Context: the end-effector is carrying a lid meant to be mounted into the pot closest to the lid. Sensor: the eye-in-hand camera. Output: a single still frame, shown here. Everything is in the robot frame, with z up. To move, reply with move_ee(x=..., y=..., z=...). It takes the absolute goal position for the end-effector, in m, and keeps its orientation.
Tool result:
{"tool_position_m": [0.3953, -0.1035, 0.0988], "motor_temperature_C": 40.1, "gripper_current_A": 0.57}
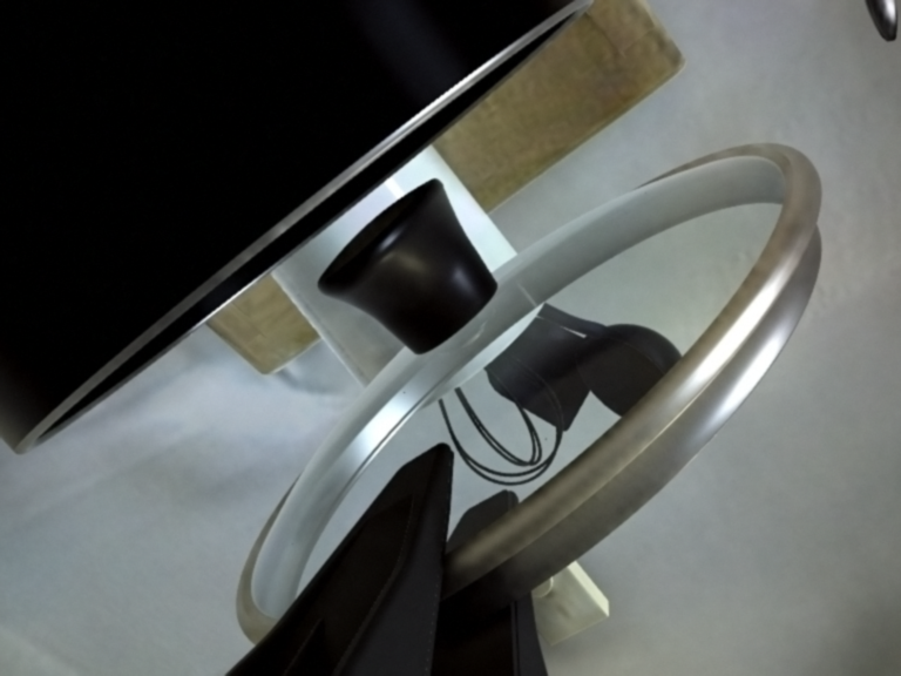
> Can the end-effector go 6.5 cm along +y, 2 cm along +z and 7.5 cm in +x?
move_ee(x=0.4703, y=-0.0385, z=0.1188)
